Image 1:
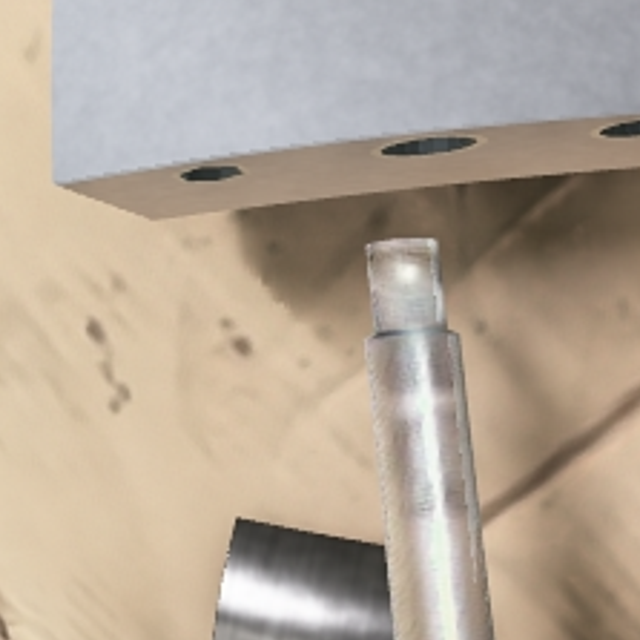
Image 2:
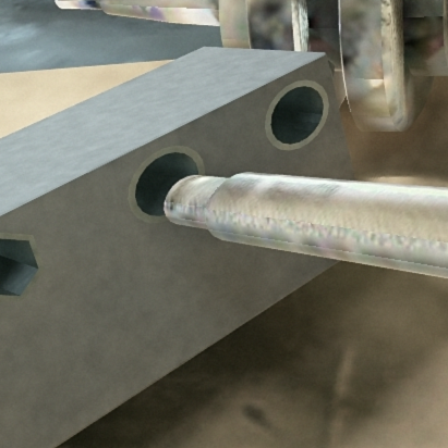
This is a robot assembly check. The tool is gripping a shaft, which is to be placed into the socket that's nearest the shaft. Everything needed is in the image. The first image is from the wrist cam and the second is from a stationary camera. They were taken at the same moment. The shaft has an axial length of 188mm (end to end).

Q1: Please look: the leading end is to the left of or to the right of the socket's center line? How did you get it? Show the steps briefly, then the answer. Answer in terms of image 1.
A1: Leading end at (401, 242), socket at (429, 146)
Gap along the axis ≈ 16.6 mm
Pushed straight in, it lands at (391, 148)
Its miss has a component of 37.5 px to the left
Scale that way ≈ 5.7 px/mm
Offset = 37.5 / 5.7 = 6.6 mm
So: Left
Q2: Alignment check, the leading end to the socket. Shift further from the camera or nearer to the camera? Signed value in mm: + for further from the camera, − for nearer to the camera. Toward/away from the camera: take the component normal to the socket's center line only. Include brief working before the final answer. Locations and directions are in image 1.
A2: Image 1: leading end at (401, 242), socket at (429, 146)
Image 2: leading end at (188, 199), socket at (167, 184)
Let g be the gap along the axis, d the offset away from image 1's camera, and s the offset to the right in image 1
s ≈ -6.6 mm
In image 1 it looks 15.7 mm out along the axis: 0.97 g + 0.23 d + 0.01 s = 15.7
In image 2 it looks 2.2 mm across the axis (down is positive): 0.83 d - 0.56 s = 2.2
Solving: g = 16.7 mm, d = -1.8 mm
So: 1.8
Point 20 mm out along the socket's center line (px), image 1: (441, 258)
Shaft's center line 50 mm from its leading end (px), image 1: (432, 532)
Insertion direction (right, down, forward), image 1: [-0.10, -0.99, 0.03]
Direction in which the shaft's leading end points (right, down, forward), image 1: [-0.10, -0.99, 0.09]
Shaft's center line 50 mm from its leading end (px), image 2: (366, 220)
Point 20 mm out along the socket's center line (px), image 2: (225, 196)
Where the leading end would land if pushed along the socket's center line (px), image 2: (141, 189)
